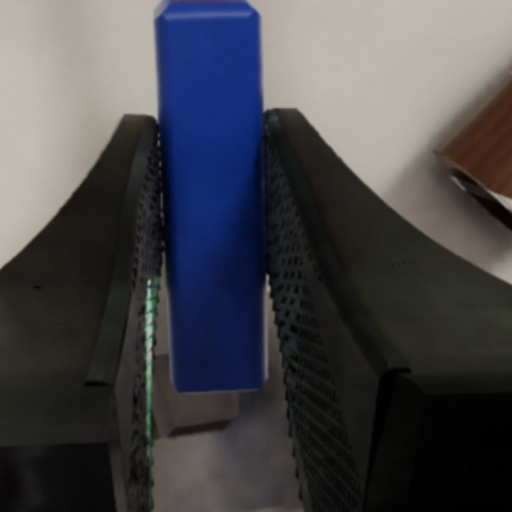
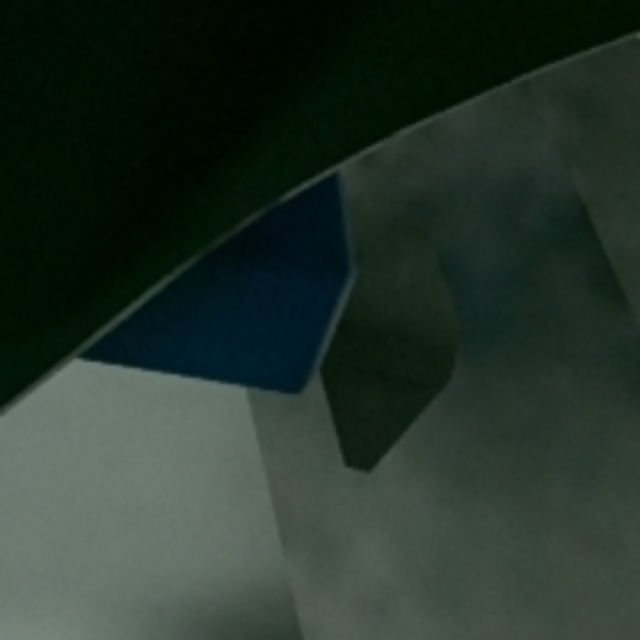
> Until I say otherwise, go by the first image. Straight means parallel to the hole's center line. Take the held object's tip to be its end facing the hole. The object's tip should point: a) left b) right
b
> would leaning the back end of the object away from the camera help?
no
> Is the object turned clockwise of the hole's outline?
No.
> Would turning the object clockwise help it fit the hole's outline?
Yes.
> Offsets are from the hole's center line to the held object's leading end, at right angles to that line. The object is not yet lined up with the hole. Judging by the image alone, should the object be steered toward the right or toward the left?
Toward the left
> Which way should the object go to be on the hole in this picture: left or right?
left
